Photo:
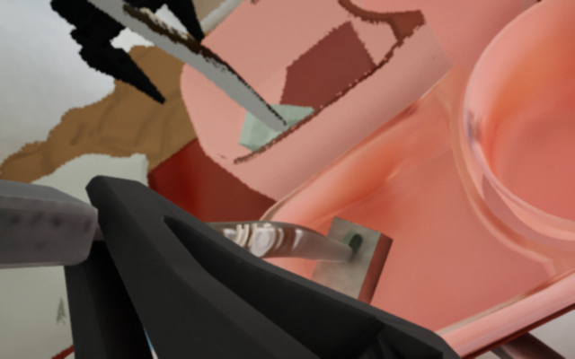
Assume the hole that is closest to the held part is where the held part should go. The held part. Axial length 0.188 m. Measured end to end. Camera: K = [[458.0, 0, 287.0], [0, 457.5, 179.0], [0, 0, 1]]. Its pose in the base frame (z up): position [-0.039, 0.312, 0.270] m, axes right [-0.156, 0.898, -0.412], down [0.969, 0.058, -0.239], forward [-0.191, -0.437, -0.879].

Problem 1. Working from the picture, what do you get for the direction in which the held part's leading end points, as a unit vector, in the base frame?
[-0.07, -0.04, -1.00]
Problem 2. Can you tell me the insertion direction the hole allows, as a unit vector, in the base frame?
[0.00, 0.00, -1.00]
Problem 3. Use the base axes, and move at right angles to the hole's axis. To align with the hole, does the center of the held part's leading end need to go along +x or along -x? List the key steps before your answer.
Move toward the bottom of the picture ≈ -6.2 mm, along [0.98, -0.21, 0.00]
Move to the far side ≈ -1.1 mm, along [-0.21, -0.98, 0.00]
x: -6.2 × 0.98 + -1.1 × -0.21 = -5.8 mm
=> -x
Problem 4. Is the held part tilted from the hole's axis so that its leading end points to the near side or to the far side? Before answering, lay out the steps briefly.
If it were straight, the held part would be seen about 18° from end-on
It's seen about 16° from end-on
Its rear end leans 18 - 16 = 2° to the near side, so its leading end points to the far side
=> Far side
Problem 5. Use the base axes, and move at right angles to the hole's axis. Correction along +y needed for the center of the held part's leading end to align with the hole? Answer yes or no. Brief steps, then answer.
Move toward the bottom of the picture ≈ -6.2 mm, along [0.98, -0.21, 0.00]
Move to the far side ≈ -1.1 mm, along [-0.21, -0.98, 0.00]
y: -6.2 × -0.21 + -1.1 × -0.98 = 2.4 mm
=> Yes
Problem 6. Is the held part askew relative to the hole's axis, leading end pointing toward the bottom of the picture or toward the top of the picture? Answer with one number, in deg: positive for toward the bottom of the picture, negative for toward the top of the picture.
-4
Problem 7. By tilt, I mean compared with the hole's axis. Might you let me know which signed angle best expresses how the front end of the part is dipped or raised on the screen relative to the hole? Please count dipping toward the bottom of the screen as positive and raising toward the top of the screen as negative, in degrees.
-4°
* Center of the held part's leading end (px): [344, 253]
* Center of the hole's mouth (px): [351, 241]
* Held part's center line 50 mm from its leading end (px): [309, 250]
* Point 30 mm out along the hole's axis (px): [331, 233]
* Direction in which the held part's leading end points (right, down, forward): [0.39, 0.17, 0.91]
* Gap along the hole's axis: 1.2 mm
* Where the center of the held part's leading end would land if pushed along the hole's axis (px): [345, 253]
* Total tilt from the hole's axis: 5°
